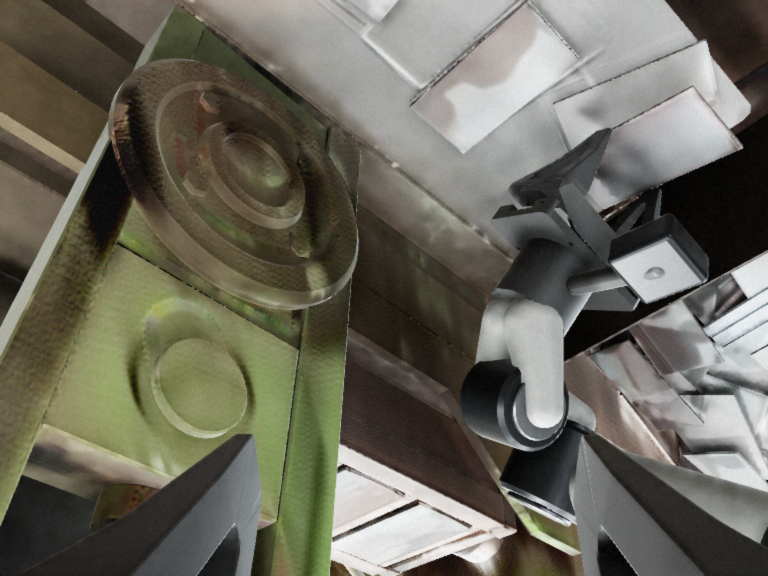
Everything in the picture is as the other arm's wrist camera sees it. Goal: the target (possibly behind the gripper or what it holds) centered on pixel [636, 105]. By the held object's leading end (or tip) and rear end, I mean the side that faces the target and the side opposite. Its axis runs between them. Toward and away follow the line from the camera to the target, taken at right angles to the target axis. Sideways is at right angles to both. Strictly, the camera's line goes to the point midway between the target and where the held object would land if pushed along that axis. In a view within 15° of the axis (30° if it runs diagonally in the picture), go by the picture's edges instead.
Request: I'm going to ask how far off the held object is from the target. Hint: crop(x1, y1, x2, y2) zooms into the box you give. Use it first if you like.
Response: crop(468, 0, 768, 300)
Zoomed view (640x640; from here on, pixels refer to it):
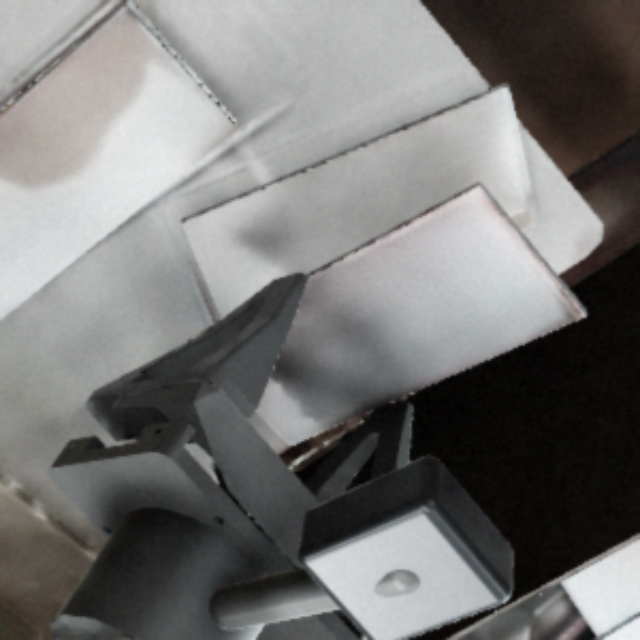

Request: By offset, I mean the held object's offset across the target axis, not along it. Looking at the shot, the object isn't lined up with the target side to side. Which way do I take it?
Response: Right

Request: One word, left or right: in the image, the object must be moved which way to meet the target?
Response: right

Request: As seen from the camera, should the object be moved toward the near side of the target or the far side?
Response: near

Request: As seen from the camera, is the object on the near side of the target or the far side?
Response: far

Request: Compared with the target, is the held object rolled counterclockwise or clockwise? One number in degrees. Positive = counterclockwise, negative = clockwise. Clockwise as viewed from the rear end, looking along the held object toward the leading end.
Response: 21

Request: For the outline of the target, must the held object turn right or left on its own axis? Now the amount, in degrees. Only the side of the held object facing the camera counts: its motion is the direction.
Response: right, 21°

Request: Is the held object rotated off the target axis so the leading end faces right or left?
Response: right
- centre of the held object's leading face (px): (375, 324)
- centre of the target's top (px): (360, 224)
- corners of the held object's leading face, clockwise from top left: (189, 337), (480, 180), (587, 311), (291, 441)
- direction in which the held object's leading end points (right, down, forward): [0.34, -0.76, 0.55]
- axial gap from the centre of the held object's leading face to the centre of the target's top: 52.2 mm
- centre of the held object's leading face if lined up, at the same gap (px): (394, 309)
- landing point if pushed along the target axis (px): (342, 239)
